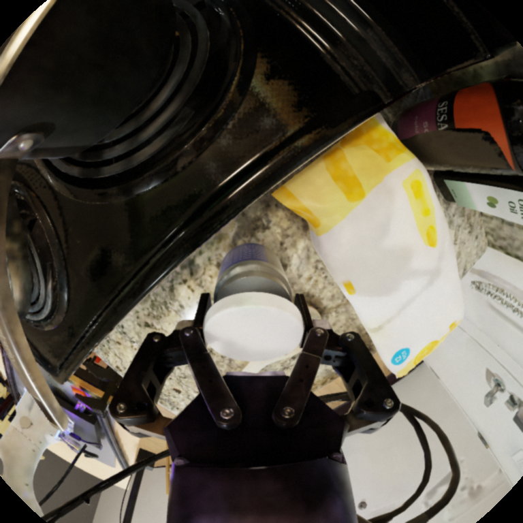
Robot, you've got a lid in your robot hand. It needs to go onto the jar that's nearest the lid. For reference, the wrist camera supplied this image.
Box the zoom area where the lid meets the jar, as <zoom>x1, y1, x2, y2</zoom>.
<zoom>160, 240, 320, 400</zoom>
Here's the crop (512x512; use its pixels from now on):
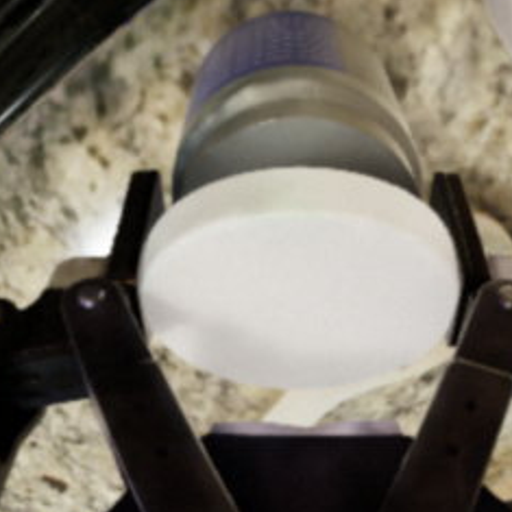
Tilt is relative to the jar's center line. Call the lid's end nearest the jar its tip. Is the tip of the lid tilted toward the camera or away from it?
toward
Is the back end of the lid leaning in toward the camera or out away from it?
away
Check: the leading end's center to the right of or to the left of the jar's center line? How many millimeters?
0.6 mm left
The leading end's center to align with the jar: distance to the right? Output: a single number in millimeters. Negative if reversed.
0.6
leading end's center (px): (299, 274)
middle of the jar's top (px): (300, 232)
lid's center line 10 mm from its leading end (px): (300, 313)
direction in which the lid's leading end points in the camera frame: [-0.03, -0.62, 0.78]
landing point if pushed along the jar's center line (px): (298, 231)
